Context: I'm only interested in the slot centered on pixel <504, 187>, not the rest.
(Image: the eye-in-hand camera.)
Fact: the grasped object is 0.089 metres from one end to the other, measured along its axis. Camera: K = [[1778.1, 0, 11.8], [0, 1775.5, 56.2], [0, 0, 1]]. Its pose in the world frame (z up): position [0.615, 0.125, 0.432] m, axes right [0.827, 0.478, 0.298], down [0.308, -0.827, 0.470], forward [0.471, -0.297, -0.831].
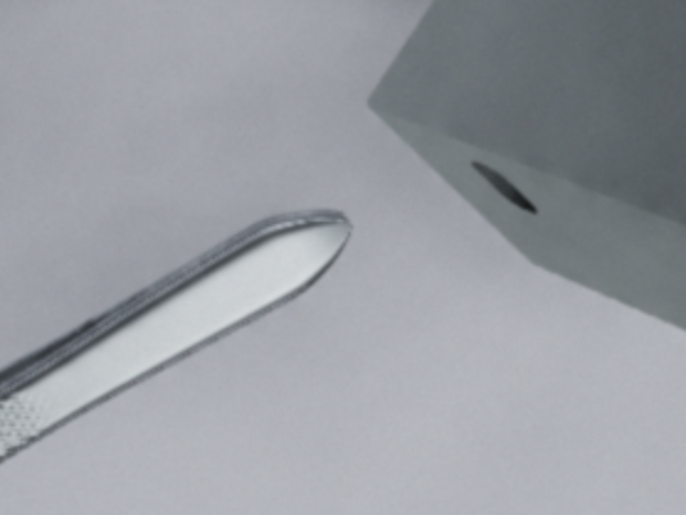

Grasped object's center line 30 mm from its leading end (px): (45, 390)

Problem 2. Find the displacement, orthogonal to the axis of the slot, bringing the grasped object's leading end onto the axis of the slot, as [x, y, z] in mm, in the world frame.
[7.6, -0.3, 5.9]
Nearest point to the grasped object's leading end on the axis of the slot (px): (442, 283)

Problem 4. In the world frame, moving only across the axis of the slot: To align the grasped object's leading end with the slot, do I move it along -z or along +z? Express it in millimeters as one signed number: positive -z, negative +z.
-5.9

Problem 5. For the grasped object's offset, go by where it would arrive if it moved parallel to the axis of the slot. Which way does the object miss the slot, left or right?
left

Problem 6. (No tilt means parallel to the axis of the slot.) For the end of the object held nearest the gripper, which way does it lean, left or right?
left

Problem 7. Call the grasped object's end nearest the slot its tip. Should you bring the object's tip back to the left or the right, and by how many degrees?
The left, 26.8°

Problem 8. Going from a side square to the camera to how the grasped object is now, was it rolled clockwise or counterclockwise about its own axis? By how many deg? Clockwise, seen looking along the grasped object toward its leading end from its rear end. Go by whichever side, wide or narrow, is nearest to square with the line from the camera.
Clockwise, 31.4°

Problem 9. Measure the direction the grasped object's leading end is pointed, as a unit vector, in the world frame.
[0.54, 0.84, 0.07]

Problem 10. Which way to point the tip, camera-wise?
Away from the camera.

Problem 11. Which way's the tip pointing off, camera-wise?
Toward the camera.
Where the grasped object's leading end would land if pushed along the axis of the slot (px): (409, 125)
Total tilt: 27.1°
